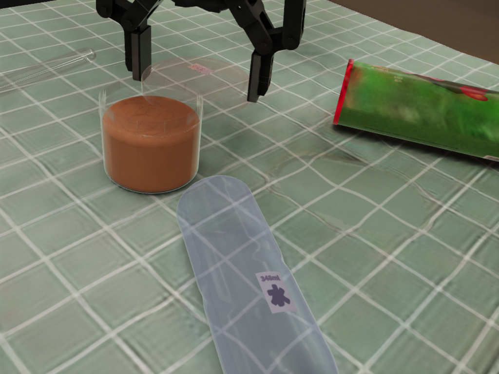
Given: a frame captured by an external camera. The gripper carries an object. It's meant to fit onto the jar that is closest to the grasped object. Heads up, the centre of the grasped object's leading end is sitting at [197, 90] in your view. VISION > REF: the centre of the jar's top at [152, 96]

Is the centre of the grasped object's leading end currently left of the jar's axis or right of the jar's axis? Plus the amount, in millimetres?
33.8 mm right

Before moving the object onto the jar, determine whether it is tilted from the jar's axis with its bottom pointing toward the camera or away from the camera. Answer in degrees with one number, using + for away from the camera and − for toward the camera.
-1

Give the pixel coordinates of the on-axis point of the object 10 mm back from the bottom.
[197, 78]

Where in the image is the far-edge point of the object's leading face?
[195, 68]

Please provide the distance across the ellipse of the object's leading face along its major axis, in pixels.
109

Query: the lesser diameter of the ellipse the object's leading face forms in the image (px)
49

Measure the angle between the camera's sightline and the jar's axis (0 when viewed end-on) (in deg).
62

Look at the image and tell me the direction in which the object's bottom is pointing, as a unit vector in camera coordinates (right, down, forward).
[-0.10, 0.79, 0.60]

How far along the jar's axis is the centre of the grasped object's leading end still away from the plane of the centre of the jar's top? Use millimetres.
8.9 mm

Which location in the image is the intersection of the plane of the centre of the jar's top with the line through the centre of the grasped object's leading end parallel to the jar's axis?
[196, 101]

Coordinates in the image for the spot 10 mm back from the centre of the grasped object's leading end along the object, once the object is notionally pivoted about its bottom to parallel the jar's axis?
[197, 78]

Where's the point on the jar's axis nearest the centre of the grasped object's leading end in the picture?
[152, 86]
